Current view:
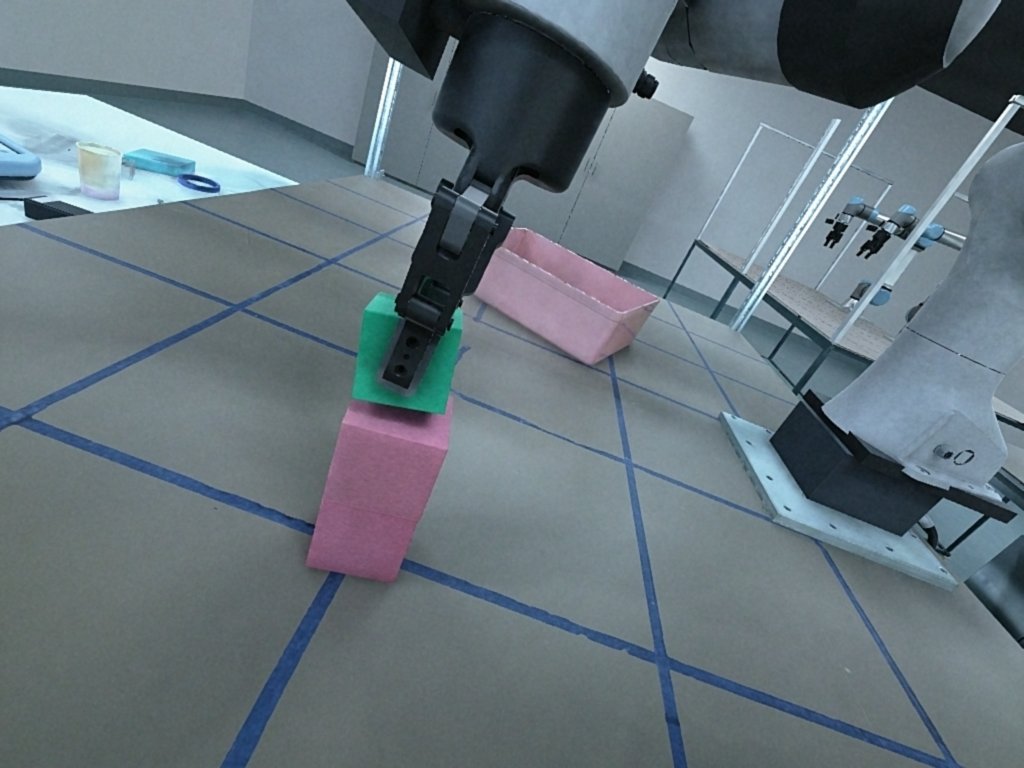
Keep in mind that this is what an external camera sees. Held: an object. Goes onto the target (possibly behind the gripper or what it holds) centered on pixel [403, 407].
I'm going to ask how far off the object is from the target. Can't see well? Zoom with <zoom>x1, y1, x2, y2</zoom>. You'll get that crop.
<zoom>280, 320, 480, 520</zoom>
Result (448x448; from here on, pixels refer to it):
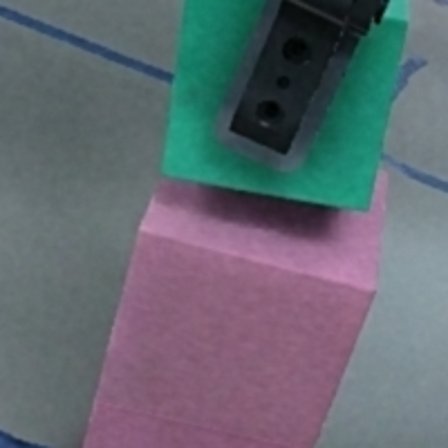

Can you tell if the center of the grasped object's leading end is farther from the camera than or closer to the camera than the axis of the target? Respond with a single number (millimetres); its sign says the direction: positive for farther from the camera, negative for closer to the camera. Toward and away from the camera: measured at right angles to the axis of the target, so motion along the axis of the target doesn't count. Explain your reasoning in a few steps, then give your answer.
Bottom at [277, 158], target at [277, 196]
Gap along the axis ≈ 10.8 mm
Pushed straight on, it lands at [266, 192]
Its miss has a component of 0.9 px farther from the camera
Scale that way ≈ 2.11 px/mm
Offset = 0.9 / 2.11 = 0.4 mm
Answer: 0.4

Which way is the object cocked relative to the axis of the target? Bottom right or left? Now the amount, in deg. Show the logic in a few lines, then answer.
Bottom at [277, 158]
10 mm back along its center line: [283, 123]
If it were straight, that would be at [287, 127]
The difference has a component of 5.0 px left
At about 3.98 px/mm, that's 5.0 / 3.98 = 1.3 mm
Its top leans asin(1.3 / 10) = 7° that way, so its bottom points right
Answer: Right, 7 degrees

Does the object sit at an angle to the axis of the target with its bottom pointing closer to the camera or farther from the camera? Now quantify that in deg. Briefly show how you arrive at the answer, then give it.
If it were straight, the object would be seen about 58° from end-on
It's seen about 67° from end-on
Its top leans 67 - 58 = 9° farther from the camera, so its bottom points closer to the camera
Answer: Closer, 9 degrees

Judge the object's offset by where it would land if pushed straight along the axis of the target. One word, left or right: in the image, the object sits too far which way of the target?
left

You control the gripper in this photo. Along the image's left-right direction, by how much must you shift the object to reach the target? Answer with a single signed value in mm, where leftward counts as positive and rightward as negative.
-2.9 mm

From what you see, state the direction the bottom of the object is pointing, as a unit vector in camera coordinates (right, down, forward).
[-0.23, 0.91, 0.33]
